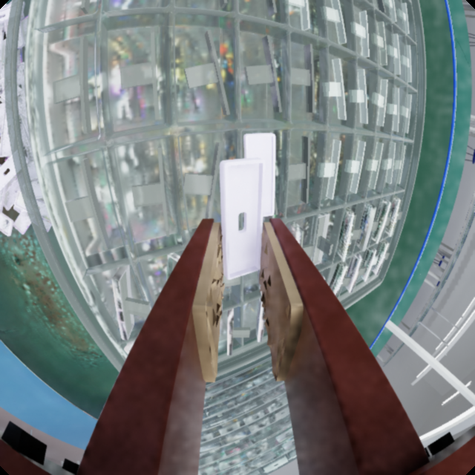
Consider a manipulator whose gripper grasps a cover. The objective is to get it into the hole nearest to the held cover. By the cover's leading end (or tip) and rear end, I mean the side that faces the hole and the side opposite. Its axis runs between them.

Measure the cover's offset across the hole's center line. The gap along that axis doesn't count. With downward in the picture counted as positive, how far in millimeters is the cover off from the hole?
+4 mm
